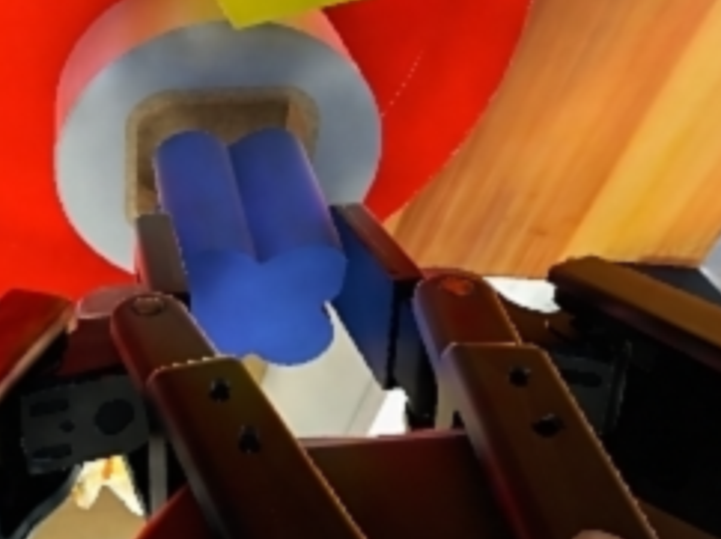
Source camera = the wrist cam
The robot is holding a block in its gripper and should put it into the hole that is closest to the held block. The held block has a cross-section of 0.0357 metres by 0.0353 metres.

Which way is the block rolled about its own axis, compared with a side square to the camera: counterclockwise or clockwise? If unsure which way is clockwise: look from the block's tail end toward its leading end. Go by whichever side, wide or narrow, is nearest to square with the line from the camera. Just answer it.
Clockwise
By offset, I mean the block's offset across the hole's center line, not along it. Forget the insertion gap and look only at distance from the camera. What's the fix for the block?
Move it toward the camera.
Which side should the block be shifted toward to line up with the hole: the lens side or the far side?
the lens side
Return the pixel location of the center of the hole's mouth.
(219, 169)
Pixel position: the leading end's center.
(225, 189)
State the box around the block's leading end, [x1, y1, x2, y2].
[149, 125, 308, 246]
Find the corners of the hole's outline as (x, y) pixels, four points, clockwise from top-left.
(138, 99), (313, 95), (289, 230), (134, 235)
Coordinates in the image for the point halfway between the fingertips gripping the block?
(246, 247)
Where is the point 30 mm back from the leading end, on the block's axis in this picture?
(247, 278)
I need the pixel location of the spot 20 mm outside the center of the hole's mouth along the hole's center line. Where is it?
(233, 222)
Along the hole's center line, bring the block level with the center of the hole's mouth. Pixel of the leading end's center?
(222, 180)
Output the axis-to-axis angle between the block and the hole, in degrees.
1°
